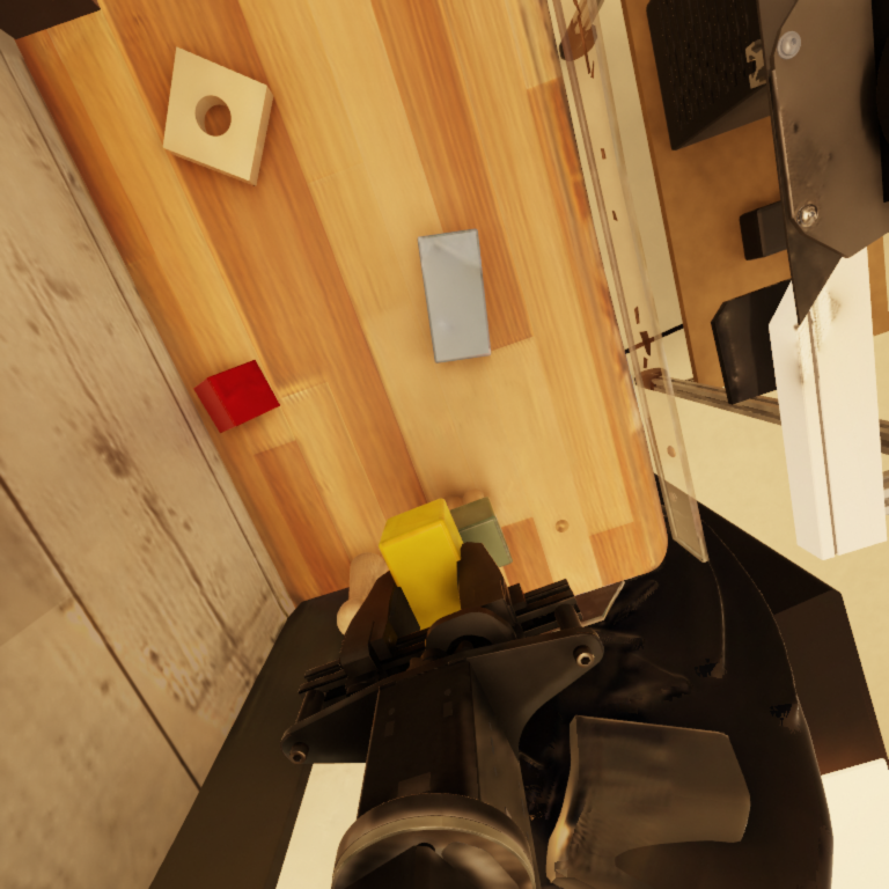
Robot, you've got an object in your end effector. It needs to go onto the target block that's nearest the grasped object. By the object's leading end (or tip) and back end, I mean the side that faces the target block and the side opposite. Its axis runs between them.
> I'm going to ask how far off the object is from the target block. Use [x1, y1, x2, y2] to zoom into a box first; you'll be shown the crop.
[310, 440, 530, 660]
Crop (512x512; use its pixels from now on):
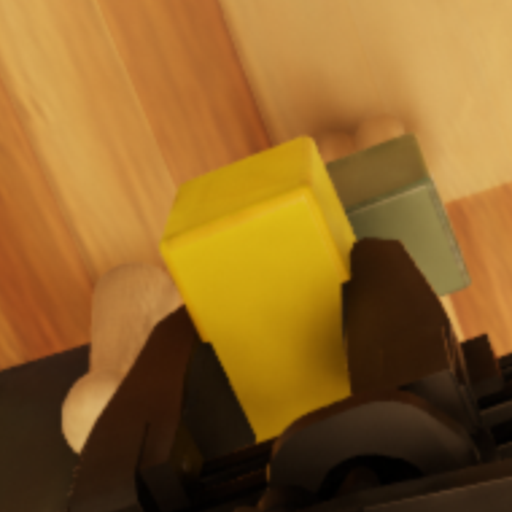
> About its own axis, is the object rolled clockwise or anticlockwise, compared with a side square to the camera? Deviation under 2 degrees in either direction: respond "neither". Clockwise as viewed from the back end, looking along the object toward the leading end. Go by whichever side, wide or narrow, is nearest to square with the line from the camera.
Anticlockwise
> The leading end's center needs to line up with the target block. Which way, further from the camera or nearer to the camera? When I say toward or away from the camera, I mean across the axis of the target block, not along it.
Further
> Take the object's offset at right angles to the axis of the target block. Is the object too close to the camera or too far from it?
Too close
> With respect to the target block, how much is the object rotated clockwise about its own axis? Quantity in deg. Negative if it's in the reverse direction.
-1
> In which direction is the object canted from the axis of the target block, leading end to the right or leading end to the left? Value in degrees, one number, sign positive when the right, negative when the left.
1
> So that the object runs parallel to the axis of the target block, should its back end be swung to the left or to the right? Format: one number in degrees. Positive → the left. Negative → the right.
-1
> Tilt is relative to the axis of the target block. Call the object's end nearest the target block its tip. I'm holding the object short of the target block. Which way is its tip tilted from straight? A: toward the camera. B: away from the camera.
B
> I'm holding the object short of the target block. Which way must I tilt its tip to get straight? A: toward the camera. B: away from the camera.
A
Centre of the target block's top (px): (391, 257)
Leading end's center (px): (301, 287)
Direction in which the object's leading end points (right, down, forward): [0.00, -0.21, 0.98]
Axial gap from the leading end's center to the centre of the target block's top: 15 mm
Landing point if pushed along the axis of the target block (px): (299, 251)
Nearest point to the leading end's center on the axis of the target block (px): (398, 292)
